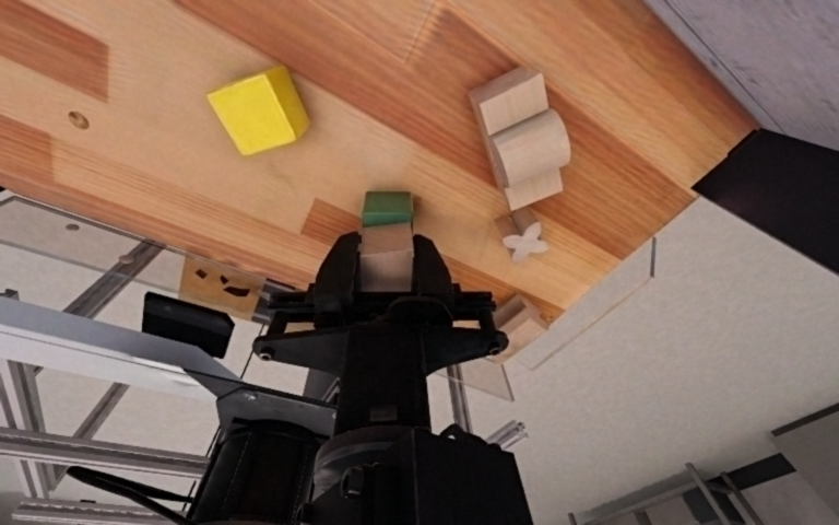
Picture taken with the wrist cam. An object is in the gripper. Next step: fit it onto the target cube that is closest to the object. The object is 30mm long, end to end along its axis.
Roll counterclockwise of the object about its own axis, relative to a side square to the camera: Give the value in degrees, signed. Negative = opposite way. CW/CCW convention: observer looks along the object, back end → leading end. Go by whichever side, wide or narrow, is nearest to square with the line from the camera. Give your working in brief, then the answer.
Across its leading end, its midline runs from (362, 249) to (413, 243)
Square to the camera, that would run from (362, 246) to (413, 246)
So it's rolled about 9° counterclockwise
Answer: 9
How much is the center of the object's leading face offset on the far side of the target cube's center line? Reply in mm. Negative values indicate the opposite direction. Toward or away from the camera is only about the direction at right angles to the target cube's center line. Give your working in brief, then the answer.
Leading end at (387, 246), target cube at (388, 234)
Gap along the axis ≈ 2.8 mm
Pushed straight on, it lands at (387, 243)
Its miss has a component of 8.9 px away from the camera
Scale that way ≈ 1.43 px/mm
Offset = 8.9 / 1.43 = 6.2 mm
Answer: 6.2
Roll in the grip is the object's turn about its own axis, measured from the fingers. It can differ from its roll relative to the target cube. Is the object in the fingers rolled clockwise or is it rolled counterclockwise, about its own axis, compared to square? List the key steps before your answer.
Across its leading end, its midline runs from (362, 249) to (413, 243)
Square in the fingers, that would run from (362, 246) to (413, 246)
So it's rolled about 9° counterclockwise
Answer: Counterclockwise
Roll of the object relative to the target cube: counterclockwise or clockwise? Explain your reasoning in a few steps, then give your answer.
Across its leading end, its midline runs from (362, 249) to (413, 243)
Matched to the target cube, that would run from (362, 246) to (413, 246)
So it's rolled about 7° counterclockwise
Answer: Counterclockwise
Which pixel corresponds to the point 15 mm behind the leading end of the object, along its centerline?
(387, 260)
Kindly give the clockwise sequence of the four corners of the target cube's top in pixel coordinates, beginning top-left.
(361, 212), (413, 212), (412, 255), (364, 255)
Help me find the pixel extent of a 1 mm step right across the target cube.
1.7
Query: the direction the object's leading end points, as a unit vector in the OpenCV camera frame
[-0.08, -0.57, 0.82]
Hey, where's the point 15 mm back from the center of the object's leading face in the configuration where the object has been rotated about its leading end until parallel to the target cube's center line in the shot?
(387, 261)
